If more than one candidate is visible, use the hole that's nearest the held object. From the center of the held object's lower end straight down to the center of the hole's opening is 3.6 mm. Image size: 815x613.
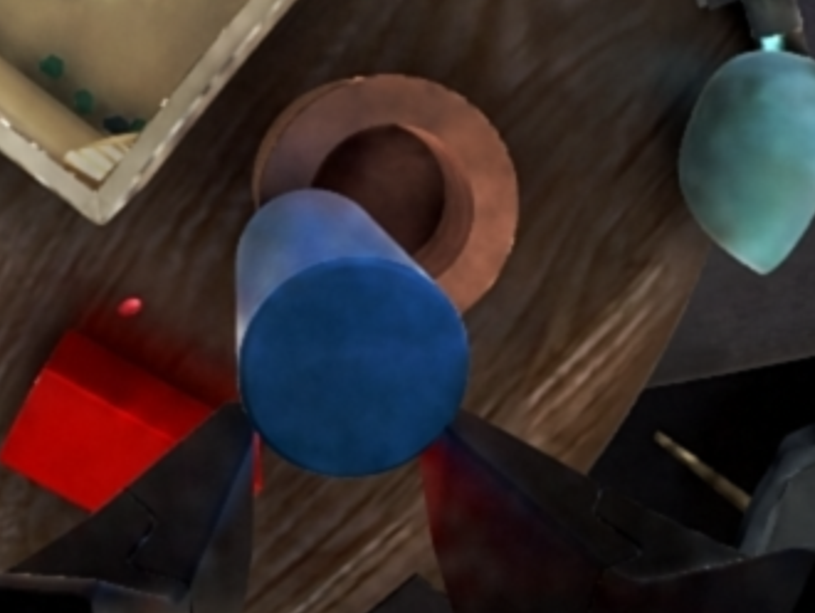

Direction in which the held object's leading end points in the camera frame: [-0.06, -0.32, 0.95]
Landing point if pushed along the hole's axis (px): [308, 258]

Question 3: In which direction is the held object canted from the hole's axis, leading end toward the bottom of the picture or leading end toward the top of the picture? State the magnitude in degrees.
1 degree up
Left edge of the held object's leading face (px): [235, 263]

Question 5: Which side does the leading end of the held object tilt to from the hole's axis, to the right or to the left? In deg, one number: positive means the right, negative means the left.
0

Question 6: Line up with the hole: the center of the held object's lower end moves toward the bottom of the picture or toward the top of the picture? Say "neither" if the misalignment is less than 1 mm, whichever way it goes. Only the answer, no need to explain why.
Up

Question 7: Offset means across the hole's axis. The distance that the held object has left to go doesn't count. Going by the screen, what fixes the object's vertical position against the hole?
Bring it higher
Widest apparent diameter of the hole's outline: 170 px
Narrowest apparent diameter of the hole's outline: 165 px
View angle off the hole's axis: 14 degrees
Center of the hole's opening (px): [392, 210]
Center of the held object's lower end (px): [310, 262]
